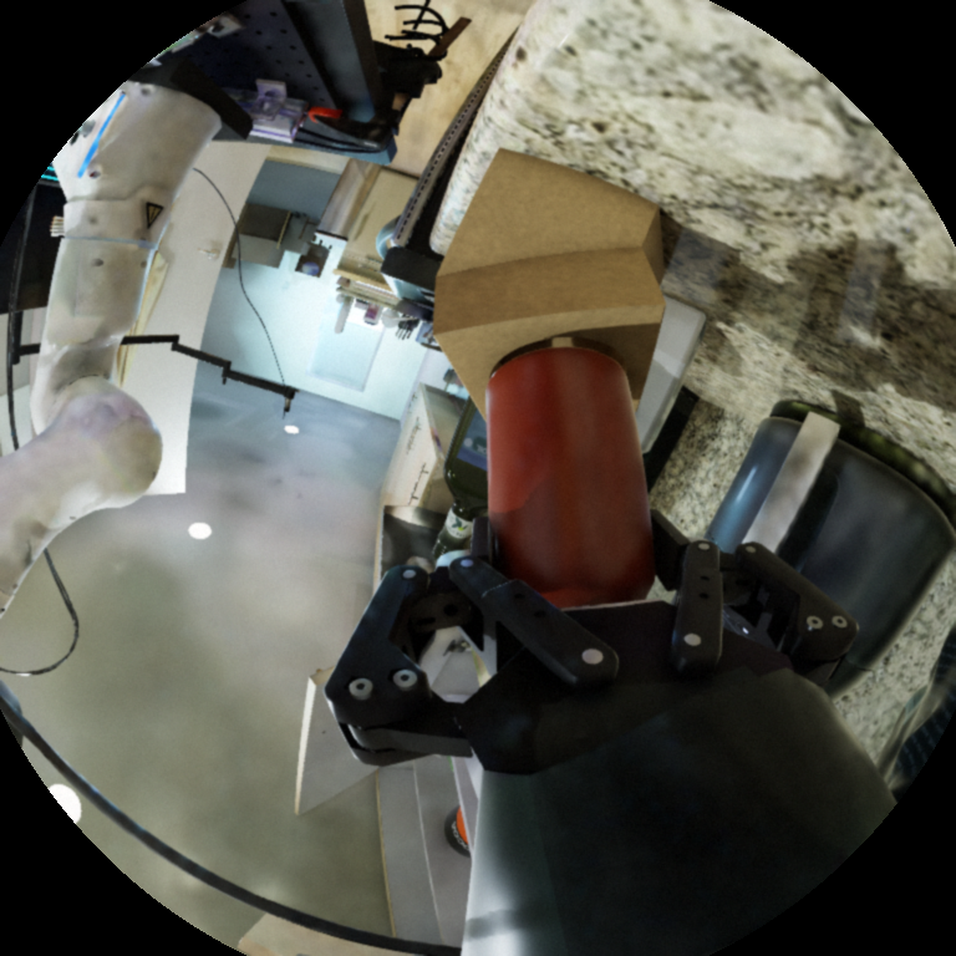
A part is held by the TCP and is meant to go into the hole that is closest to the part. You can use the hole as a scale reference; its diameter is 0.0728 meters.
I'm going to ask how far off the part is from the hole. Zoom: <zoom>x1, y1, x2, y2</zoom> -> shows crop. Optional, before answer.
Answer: <zoom>320, 300, 750, 730</zoom>
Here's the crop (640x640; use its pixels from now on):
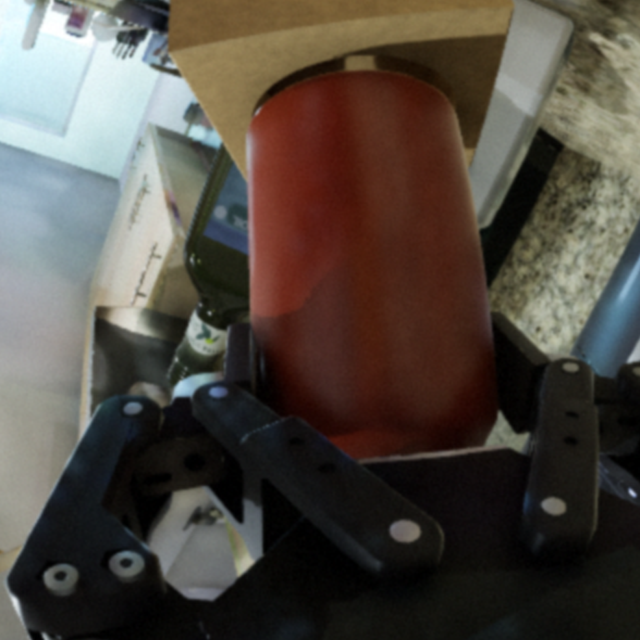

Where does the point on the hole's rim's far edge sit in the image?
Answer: (360, 162)

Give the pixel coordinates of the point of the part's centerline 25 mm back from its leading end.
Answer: (359, 193)

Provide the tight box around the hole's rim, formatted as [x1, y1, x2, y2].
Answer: [251, 55, 455, 164]

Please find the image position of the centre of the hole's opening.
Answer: (354, 118)

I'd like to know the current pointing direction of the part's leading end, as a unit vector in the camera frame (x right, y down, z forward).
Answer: [-0.02, -0.96, 0.29]

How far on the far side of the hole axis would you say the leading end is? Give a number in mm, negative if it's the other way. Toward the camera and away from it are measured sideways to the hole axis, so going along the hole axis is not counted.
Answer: -4

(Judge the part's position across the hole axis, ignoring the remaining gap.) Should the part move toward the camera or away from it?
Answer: away

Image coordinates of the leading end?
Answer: (351, 126)

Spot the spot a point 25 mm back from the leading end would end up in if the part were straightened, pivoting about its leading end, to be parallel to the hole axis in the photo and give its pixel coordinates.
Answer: (359, 193)

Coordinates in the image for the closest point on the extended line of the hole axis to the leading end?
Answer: (356, 132)

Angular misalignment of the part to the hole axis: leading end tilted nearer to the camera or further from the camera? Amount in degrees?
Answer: 1° further

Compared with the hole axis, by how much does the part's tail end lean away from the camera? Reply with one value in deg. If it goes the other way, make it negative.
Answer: -1

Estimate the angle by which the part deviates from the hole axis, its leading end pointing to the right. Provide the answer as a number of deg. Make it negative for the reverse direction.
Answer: 0
